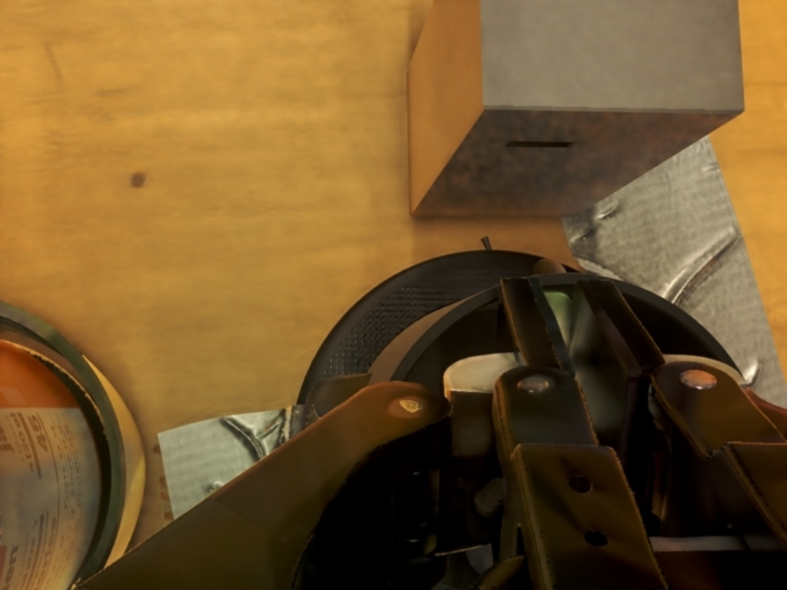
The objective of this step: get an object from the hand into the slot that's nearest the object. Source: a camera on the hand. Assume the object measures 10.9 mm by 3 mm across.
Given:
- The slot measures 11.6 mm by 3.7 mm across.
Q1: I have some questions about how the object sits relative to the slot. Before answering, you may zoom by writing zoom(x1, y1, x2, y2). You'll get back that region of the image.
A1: zoom(410, 110, 630, 330)
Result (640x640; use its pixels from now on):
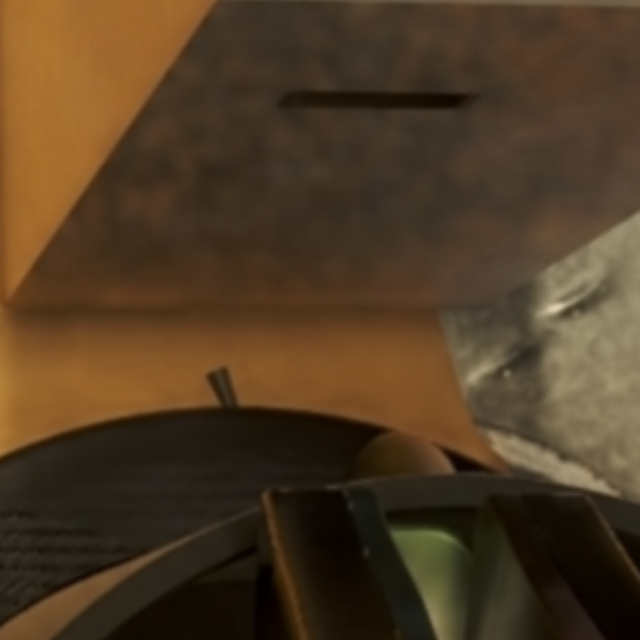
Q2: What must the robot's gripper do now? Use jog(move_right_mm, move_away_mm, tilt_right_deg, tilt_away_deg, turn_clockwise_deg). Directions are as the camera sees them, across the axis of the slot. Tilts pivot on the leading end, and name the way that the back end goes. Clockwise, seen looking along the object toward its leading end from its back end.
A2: jog(-0.5, -3.4, 0, 0, 14)
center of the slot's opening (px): (378, 100)
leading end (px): (400, 525)
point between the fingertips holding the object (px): (408, 635)
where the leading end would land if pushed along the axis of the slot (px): (385, 113)
